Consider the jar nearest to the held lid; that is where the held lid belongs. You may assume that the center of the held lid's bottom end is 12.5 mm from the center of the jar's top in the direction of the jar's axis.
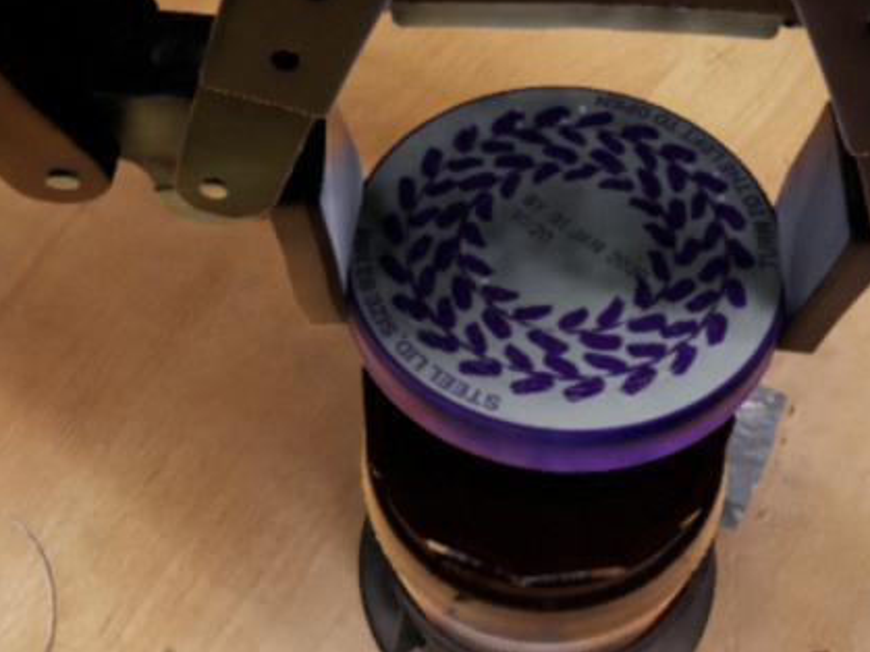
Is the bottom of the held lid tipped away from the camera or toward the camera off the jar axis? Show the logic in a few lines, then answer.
If it were straight, the held lid would be seen about 29° from end-on
It's seen about 36° from end-on
Its rear end leans 36 - 29 = 7° away from the camera, so its bottom points toward the camera
Answer: Toward
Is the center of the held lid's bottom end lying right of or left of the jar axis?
Right
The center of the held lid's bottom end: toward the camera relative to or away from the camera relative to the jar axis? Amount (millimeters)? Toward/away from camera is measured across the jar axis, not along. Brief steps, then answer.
Bottom at (565, 272), jar at (547, 392)
Gap along the axis ≈ 12.5 mm
Pushed straight on, it lands at (562, 309)
Its miss has a component of 83.0 px away from the camera
Scale that way ≈ 5.62 px/mm
Offset = 83.0 / 5.62 = 14.8 mm
Answer: Away, 14.8 mm
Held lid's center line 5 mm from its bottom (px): (566, 253)
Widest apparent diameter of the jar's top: 372 px
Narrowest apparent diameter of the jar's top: 341 px
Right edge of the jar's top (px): (736, 406)
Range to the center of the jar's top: 14.9 cm
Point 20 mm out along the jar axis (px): (550, 337)
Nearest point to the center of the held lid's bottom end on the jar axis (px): (549, 359)
